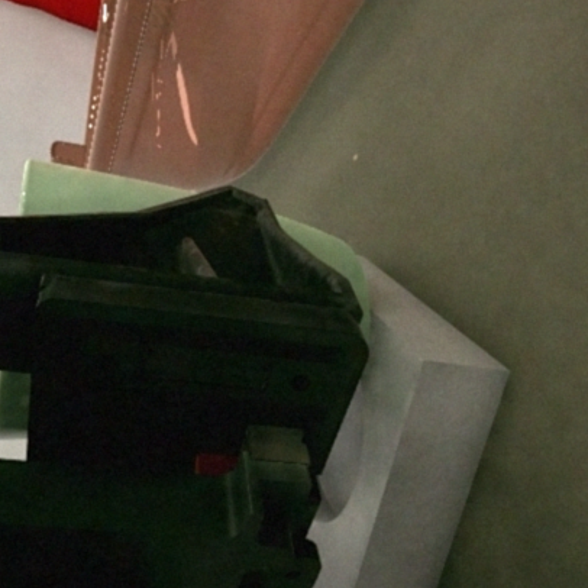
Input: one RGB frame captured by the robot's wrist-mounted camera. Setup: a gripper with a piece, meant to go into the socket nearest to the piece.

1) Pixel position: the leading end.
(326, 320)
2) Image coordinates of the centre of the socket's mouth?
(318, 418)
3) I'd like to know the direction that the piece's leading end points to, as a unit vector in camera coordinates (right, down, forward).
[0.96, 0.13, 0.25]
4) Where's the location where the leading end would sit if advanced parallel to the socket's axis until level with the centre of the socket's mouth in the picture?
(334, 321)
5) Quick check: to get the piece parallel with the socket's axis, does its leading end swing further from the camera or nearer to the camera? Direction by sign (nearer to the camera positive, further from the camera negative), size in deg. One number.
4.1
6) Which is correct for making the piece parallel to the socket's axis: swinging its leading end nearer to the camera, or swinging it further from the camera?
Nearer
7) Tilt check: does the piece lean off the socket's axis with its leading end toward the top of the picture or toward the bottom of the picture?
Up
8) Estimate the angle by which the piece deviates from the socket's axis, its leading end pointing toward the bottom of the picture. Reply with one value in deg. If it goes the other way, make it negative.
-2.6
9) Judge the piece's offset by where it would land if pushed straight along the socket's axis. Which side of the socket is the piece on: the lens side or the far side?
the lens side
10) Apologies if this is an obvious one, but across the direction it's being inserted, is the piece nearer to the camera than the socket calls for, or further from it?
nearer
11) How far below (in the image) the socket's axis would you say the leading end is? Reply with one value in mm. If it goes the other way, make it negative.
-32
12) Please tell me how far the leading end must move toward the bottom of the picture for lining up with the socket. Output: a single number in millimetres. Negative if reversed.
32
